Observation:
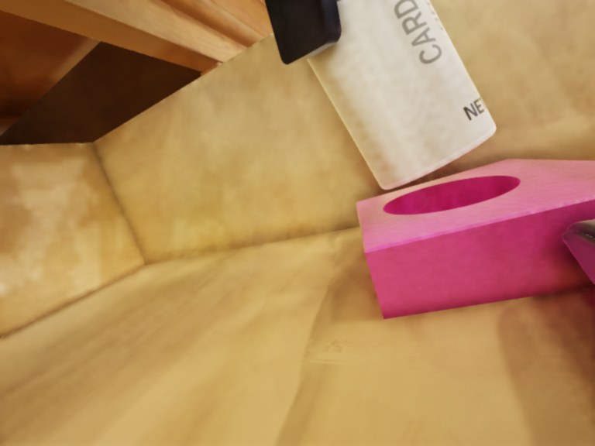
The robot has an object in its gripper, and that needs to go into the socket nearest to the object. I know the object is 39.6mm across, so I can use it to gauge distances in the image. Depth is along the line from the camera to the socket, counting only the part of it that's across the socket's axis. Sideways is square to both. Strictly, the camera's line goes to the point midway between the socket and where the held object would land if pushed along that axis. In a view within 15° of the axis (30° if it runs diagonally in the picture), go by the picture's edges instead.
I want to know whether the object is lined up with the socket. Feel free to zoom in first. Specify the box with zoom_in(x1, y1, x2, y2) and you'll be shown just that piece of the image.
zoom_in(270, 0, 590, 320)
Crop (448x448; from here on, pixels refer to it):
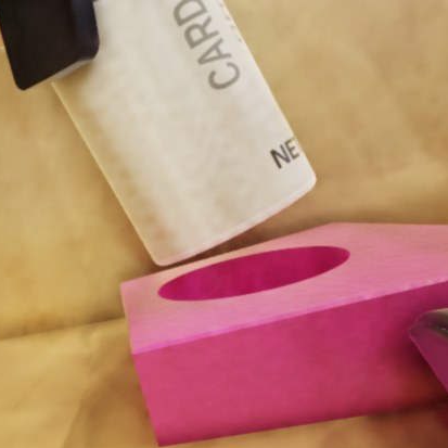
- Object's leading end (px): (228, 227)
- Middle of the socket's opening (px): (242, 272)
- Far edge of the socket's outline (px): (238, 257)
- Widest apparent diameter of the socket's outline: 196 px
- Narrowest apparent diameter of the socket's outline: 38 px
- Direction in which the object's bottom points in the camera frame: [0.52, 0.85, 0.07]
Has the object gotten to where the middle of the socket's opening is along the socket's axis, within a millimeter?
No
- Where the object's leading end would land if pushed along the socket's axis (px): (239, 275)
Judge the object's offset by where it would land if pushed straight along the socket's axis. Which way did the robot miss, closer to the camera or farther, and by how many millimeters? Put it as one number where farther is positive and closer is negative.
-3 mm
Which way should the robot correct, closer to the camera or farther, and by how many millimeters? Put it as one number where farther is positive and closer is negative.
+3 mm
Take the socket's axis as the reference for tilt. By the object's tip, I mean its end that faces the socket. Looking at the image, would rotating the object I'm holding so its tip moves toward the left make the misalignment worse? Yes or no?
No
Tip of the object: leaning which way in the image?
Right
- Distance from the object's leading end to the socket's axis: 3 mm
